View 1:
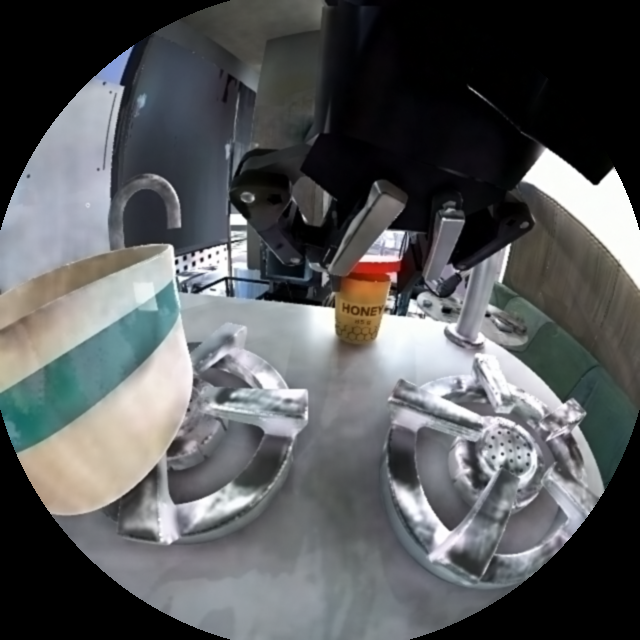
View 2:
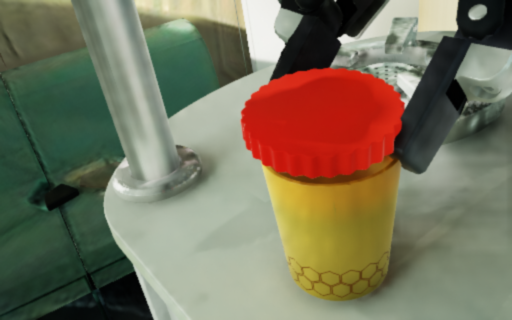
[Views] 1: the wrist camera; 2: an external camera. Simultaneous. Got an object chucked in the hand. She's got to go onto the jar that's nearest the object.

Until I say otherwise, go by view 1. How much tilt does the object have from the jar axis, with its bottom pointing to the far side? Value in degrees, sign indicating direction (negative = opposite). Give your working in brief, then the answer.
If it were straight, the object would be seen about 78° from end-on
It's seen about 81° from end-on
Its upper end leans 81 - 78 = 3° to the far side, so its bottom points to the near side
Final answer: -3
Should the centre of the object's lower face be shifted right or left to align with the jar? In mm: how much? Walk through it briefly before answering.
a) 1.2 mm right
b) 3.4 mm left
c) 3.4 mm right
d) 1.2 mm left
Bottom at (368, 267), jar at (363, 273)
Gap along the axis ≈ 4.9 mm
Pushed straight on, it lands at (367, 274)
Its miss has a component of 4.3 px right
Scale that way ≈ 1.28 px/mm
Offset = 4.3 / 1.28 = 3.4 mm
Final answer: b
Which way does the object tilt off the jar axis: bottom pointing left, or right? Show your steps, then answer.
Bottom at (368, 267)
10 mm back along its center line: (368, 255)
If it were straight, that would be at (369, 255)
The difference has a component of 1.3 px left
At about 1.31 px/mm, that's 1.3 / 1.31 = 1.0 mm
Its upper end leans asin(1.0 / 10) = 6° that way, so its bottom points right
Final answer: Right
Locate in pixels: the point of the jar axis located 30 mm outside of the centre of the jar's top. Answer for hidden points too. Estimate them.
(367, 235)
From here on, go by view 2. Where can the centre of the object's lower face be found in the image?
(321, 127)
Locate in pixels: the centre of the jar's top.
(329, 144)
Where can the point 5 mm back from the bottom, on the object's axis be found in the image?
(320, 113)
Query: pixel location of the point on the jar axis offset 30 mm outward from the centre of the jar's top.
(322, 53)
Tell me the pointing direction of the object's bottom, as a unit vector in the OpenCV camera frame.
[0.13, 0.78, 0.62]
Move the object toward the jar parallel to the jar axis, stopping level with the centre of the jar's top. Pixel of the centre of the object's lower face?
(322, 140)
